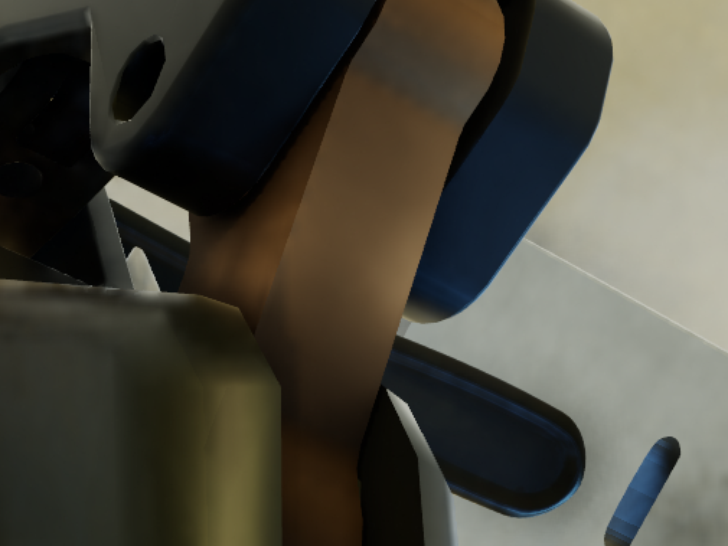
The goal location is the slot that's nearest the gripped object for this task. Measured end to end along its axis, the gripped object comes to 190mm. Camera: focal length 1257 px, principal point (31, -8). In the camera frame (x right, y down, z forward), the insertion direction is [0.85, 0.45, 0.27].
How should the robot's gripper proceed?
Shift the gripped object 3 mm toward the top of the picture and 5 mm to the near side. Then push it straight in.
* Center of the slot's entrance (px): (640, 495)
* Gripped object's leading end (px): (575, 482)
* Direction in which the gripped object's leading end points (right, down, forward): [0.85, 0.46, 0.25]
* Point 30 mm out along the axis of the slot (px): (502, 428)
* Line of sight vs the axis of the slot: 43 deg
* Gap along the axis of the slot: 8 mm
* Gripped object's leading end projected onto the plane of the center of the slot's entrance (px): (612, 500)
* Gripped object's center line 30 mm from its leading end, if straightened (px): (435, 416)
